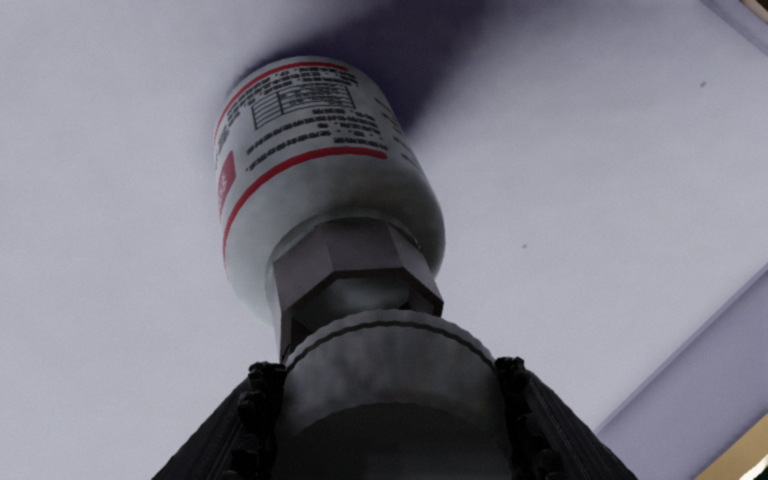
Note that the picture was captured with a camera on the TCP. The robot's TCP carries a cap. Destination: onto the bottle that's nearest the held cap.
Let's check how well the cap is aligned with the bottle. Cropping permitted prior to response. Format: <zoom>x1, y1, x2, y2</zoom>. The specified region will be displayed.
<zoom>200, 90, 590, 480</zoom>
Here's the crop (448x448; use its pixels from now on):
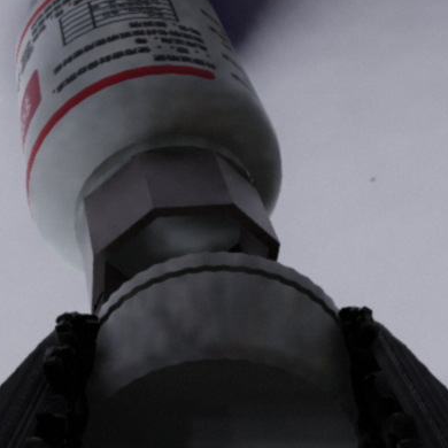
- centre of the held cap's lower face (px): [219, 356]
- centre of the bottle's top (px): [185, 279]
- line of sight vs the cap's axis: 42°
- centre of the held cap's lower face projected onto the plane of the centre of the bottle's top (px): [198, 288]
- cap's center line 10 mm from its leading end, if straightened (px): [241, 427]
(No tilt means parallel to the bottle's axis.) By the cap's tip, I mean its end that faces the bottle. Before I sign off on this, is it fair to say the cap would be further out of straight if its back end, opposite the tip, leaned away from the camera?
No
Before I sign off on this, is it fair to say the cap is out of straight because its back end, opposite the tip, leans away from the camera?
No
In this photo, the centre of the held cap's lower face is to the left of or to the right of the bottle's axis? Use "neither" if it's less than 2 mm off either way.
neither
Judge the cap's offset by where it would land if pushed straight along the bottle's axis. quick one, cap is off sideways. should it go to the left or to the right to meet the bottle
to the left
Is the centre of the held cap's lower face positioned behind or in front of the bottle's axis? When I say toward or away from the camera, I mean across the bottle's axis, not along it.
behind
